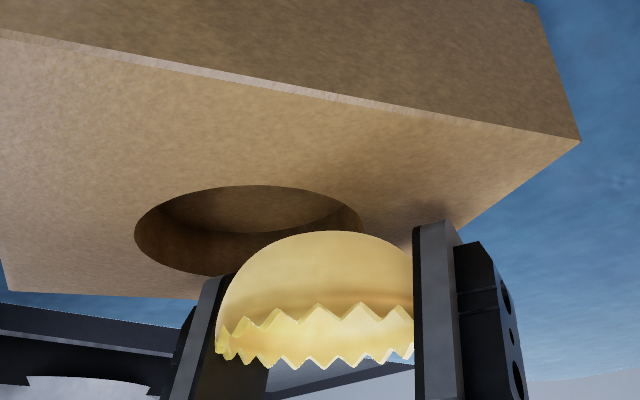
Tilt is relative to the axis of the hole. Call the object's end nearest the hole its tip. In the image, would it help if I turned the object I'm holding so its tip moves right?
No
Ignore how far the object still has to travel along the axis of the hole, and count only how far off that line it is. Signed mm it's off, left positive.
-16 mm
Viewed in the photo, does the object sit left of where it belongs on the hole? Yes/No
No
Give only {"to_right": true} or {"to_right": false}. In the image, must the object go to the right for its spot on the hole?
{"to_right": false}
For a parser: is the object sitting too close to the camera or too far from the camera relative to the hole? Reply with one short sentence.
It is too far from the camera.
